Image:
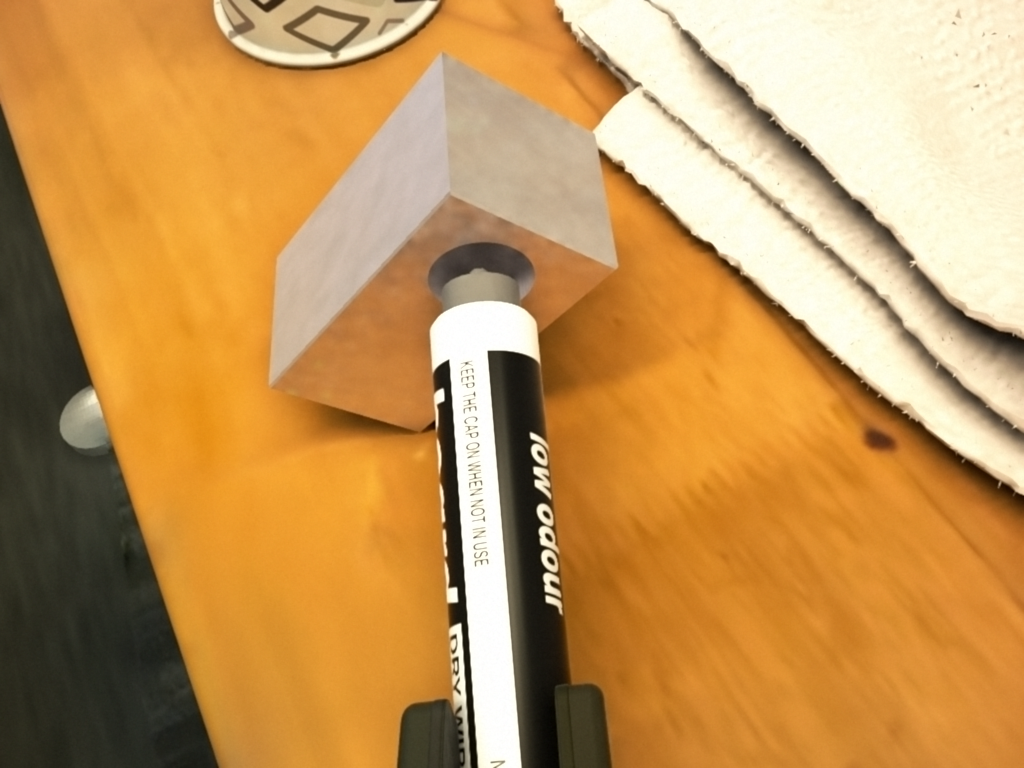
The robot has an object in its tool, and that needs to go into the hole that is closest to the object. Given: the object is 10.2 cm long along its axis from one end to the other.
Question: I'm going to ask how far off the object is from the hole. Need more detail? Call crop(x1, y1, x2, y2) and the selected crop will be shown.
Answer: crop(170, 90, 680, 600)
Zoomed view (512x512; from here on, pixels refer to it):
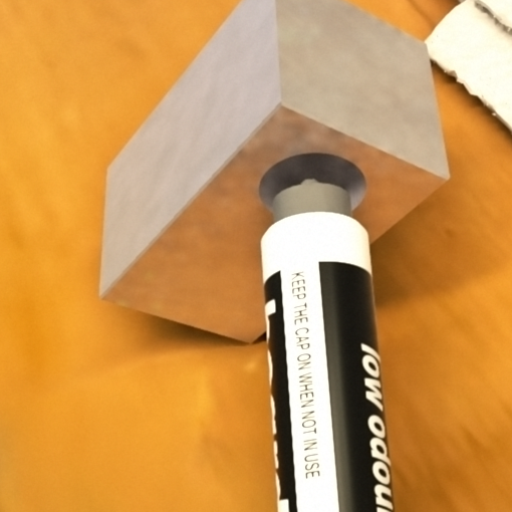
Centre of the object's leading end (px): (309, 180)
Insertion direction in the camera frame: [-0.08, -0.84, 0.54]
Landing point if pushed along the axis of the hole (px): (309, 178)
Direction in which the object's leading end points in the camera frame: [-0.08, -0.92, 0.38]
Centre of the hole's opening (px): (312, 189)
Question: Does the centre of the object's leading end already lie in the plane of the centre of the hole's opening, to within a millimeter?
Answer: Yes
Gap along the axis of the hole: 0 mm
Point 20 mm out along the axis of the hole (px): (320, 284)
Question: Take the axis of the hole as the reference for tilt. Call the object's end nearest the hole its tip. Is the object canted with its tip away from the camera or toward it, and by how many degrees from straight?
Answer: Tip toward the camera, 11°
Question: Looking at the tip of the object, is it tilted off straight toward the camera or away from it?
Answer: Toward
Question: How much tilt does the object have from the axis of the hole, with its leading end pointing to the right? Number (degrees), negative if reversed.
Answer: 0
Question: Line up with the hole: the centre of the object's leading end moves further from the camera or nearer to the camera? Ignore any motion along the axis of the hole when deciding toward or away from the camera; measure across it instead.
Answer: Further
